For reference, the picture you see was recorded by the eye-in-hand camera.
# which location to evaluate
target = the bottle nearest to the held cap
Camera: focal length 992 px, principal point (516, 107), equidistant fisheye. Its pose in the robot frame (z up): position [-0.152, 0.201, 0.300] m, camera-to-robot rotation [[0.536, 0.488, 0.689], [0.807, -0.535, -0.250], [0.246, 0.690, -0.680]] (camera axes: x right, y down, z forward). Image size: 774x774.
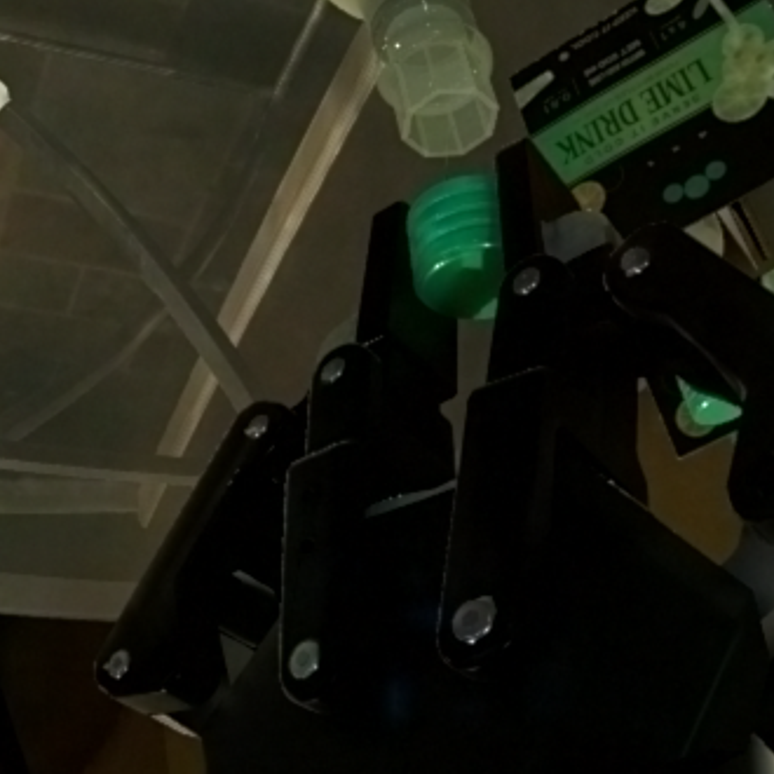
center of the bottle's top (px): (450, 123)
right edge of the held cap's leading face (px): (534, 201)
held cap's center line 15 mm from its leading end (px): (480, 276)
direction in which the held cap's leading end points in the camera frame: [-0.15, -0.71, 0.68]
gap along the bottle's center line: 14.8 mm
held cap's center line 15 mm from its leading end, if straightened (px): (488, 274)
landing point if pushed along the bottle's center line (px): (455, 159)

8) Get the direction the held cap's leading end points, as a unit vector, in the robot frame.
[0.04, 0.09, -1.00]

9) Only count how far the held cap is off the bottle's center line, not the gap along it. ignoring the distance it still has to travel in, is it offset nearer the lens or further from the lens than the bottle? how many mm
further from the lens, 11.0 mm

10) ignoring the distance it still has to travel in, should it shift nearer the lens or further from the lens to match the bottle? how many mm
nearer the lens, 11.0 mm

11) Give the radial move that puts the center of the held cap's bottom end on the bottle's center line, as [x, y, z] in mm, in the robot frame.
[-9.5, 5.6, 0.0]

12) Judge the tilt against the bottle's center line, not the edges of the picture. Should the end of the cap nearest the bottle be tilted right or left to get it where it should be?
left

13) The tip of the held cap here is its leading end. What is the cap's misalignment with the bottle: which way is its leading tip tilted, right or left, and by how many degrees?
Right, 6 degrees

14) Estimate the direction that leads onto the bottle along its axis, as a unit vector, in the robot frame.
[0.00, 0.00, -1.00]
